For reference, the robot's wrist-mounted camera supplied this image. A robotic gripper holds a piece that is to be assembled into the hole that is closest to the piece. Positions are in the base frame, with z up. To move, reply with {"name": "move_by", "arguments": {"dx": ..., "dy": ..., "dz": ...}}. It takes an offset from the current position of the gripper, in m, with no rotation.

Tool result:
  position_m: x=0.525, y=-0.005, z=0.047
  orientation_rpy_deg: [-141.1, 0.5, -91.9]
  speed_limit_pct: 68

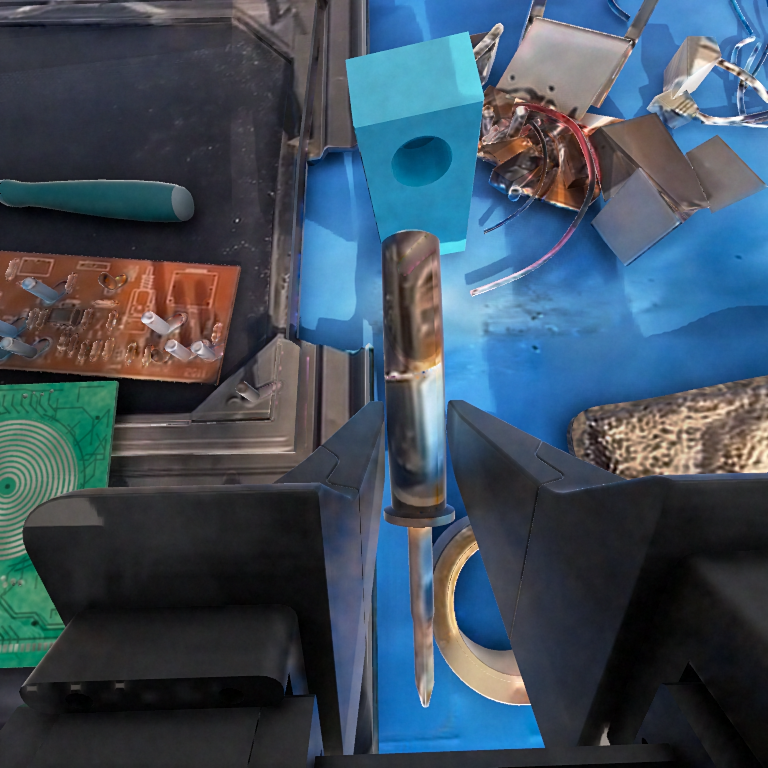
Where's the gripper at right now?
x=0.525, y=-0.005, z=0.047
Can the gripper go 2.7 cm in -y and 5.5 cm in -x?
{"name": "move_by", "arguments": {"dx": -0.055, "dy": -0.027, "dz": 0.000}}
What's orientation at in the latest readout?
[-141.1, 0.5, -91.9]
